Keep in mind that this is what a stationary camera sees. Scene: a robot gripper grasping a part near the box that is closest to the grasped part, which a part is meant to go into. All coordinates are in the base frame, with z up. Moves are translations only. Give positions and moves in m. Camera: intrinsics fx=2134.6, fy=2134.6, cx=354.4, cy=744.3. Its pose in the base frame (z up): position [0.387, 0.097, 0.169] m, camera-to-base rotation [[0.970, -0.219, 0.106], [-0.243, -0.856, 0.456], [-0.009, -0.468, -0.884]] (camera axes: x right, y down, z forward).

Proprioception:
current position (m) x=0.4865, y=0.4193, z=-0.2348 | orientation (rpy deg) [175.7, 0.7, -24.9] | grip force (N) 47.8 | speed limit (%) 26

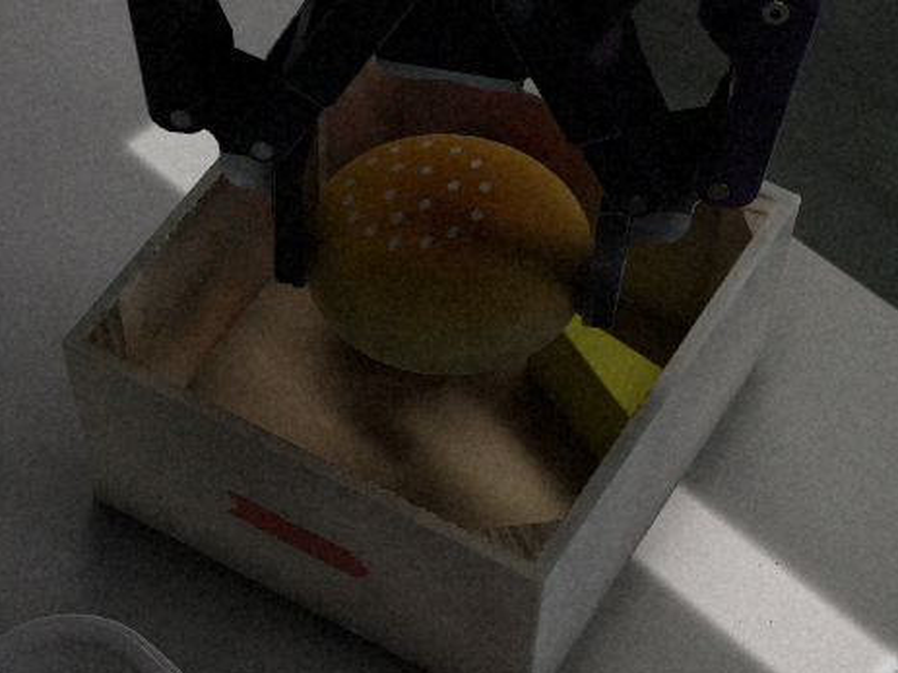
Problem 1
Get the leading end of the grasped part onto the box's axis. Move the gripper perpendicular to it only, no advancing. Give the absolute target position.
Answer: x=0.4856, y=0.4244, z=-0.2348

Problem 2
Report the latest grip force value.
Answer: 47.8 N
